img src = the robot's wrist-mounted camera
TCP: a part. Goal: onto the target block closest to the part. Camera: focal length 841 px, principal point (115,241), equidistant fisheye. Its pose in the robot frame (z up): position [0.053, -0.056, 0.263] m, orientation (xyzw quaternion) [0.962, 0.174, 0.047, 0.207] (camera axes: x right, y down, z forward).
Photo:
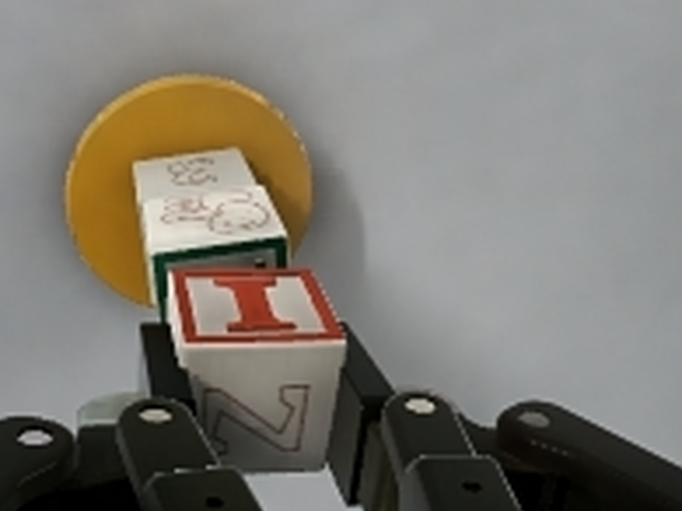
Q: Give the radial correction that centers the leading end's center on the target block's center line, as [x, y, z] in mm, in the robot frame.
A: [-2.1, 1.4, 0.0]
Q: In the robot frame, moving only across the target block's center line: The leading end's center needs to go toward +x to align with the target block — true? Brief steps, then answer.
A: Move to the right ≈ -0.8 mm, along [0.79, 0.61, 0.00]
Move further from the camera ≈ -2.4 mm, along [0.61, -0.79, 0.00]
x: -0.8 × 0.79 + -2.4 × 0.61 = -2.1 mm
So: no
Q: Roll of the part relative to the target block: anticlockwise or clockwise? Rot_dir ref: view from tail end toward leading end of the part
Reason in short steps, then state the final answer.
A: Across its leading end, its midline runs from (165,331) to (304,329)
Matched to the target block, that would run from (165,340) to (304,320)
So it's rolled about 8° clockwise
So: clockwise
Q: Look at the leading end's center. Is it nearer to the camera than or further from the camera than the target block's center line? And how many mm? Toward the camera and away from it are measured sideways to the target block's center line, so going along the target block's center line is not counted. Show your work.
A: Leading end at (235,330), target block at (224,304)
Gap along the axis ≈ 7.9 mm
Pushed straight on, it lands at (230,312)
Its miss has a component of 9.3 px further from the camera
Scale that way ≈ 3.91 px/mm
Offset = 9.3 / 3.91 = 2.4 mm
So: 2.4 mm further
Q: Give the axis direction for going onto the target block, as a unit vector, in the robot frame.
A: [0.00, 0.00, -1.00]
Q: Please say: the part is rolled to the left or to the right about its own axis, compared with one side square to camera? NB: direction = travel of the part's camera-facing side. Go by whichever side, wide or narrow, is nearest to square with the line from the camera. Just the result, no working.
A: right
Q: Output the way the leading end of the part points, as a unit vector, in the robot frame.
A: [0.00, 0.00, -1.00]
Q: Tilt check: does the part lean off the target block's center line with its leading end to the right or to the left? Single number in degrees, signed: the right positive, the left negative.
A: 0
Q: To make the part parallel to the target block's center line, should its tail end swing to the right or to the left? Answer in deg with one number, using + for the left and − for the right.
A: 0
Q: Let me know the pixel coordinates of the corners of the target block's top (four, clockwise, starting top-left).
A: (148,252), (288,232), (294,352), (164,370)
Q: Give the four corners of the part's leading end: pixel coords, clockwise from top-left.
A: (167,267), (311,266), (296,387), (163,390)
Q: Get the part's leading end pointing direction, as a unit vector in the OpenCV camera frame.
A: [-0.02, -0.41, 0.91]
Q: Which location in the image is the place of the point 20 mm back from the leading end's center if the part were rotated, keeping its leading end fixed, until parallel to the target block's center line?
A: (250,383)
